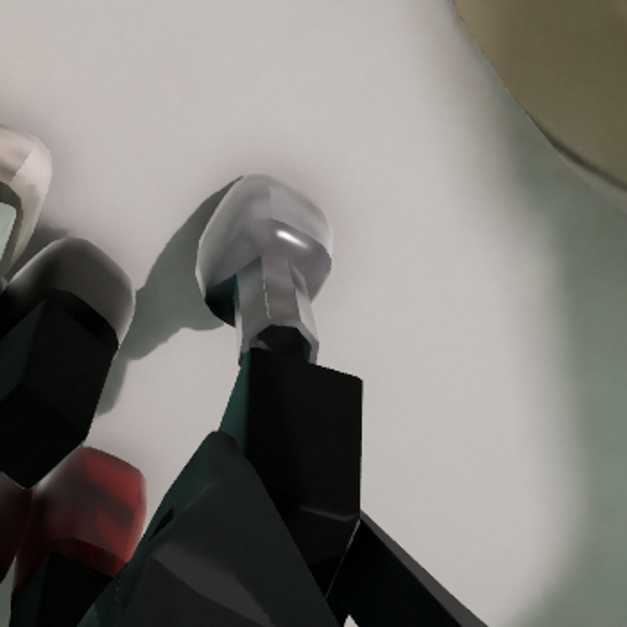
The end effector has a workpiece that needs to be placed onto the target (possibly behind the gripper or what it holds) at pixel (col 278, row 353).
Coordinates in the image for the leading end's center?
[288, 411]

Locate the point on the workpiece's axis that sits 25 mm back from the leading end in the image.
[285, 519]

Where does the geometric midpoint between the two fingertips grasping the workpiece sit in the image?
[260, 496]

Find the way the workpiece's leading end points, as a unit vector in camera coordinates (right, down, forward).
[0.01, -0.34, 0.94]

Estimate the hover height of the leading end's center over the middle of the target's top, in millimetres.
20.0 mm

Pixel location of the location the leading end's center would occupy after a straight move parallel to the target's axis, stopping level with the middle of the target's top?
[279, 351]

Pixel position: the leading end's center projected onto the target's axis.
[287, 414]

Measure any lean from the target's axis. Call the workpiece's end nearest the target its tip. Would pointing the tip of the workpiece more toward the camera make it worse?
Yes

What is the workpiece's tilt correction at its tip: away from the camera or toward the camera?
The tip needs 2° away from the camera.

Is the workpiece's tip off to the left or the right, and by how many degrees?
The right, 6°

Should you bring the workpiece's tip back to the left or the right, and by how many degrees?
The left, 6°

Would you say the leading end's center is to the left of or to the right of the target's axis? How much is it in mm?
Right, 0.2 mm

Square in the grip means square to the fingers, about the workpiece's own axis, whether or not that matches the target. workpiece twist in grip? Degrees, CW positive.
-15°

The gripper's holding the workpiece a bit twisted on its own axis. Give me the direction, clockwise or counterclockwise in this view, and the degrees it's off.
Counterclockwise, 15°

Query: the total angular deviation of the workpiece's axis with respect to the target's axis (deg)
6°
